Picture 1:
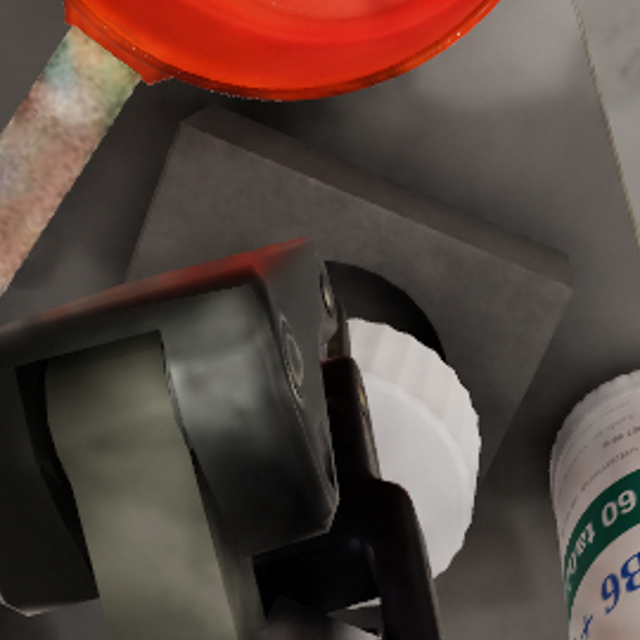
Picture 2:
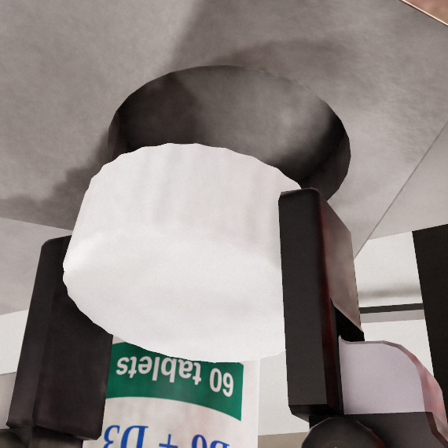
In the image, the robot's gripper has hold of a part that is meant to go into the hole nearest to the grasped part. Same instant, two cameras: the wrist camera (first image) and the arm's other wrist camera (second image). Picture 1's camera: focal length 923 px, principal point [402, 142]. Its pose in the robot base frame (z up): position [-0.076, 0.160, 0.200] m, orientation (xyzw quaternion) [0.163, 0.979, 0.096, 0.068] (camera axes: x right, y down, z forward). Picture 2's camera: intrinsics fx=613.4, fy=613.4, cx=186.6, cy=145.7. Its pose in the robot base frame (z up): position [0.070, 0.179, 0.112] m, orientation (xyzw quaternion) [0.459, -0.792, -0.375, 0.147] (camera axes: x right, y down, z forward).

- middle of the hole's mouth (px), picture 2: [226, 159]

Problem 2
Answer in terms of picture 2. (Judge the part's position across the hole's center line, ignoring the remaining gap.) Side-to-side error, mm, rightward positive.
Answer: -3.9 mm

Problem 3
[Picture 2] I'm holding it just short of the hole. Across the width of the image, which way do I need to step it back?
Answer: To the right.
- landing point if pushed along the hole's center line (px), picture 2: [206, 182]
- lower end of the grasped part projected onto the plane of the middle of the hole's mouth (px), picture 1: [360, 405]
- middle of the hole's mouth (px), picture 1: [324, 378]
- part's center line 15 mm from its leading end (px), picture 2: [190, 286]

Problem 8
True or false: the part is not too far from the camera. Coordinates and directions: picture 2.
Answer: False

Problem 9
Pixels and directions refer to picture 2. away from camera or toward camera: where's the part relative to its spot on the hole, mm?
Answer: away from camera, 8.8 mm
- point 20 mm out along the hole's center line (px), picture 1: [305, 426]

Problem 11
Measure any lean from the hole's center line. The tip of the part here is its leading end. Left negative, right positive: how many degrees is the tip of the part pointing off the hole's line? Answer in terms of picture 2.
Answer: 3°
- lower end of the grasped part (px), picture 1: [351, 435]
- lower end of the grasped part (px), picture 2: [201, 225]
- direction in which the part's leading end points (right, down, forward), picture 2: [0.16, -0.72, 0.68]

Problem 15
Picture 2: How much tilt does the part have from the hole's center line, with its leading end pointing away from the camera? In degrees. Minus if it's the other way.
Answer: 0
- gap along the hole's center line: 12.0 mm
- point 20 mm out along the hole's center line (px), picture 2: [219, 235]

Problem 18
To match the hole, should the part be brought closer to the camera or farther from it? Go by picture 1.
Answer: Closer

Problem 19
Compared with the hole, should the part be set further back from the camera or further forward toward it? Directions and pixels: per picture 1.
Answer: Further forward
